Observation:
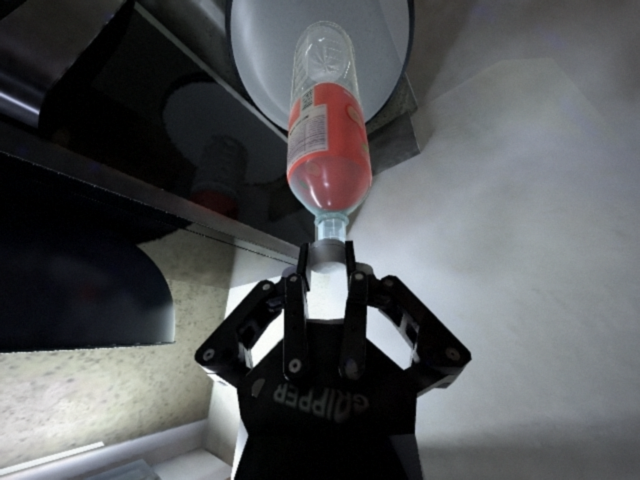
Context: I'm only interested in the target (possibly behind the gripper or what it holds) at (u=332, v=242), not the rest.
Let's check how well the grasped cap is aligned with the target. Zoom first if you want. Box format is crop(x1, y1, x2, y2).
crop(280, 200, 380, 300)
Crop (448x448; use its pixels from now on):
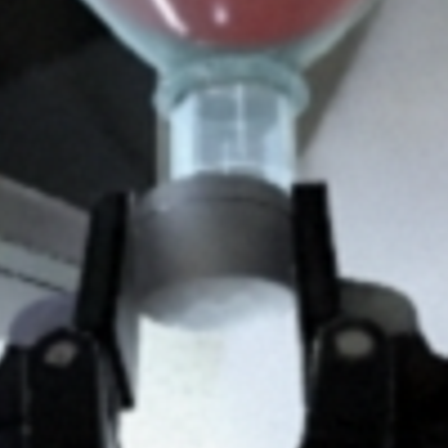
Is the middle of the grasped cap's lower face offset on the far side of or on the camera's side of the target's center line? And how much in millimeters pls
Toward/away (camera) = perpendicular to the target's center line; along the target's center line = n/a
Hard to tell from this view: probably between 5 mm to the camera's side and 5 mm to the far side. A closer look or another angle would help.
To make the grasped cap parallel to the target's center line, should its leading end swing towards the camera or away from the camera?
towards
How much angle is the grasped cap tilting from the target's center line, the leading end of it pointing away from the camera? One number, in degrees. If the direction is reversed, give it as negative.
+4.3
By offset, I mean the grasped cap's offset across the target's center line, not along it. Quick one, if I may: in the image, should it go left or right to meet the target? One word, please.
right
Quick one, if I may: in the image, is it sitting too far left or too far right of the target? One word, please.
left
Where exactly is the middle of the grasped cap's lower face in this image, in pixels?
(214, 210)
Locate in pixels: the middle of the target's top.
(234, 188)
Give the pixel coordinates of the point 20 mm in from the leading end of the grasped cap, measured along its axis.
(218, 306)
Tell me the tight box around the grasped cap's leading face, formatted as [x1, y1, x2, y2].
[135, 172, 294, 243]
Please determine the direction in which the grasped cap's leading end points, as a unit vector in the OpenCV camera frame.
[-0.02, -0.88, 0.48]
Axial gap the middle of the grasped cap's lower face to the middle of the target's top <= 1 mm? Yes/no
no
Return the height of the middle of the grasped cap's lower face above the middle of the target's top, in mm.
6 mm
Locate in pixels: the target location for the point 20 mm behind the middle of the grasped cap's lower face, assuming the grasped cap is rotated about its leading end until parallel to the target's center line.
(216, 309)
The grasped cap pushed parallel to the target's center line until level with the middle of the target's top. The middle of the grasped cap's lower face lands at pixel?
(213, 183)
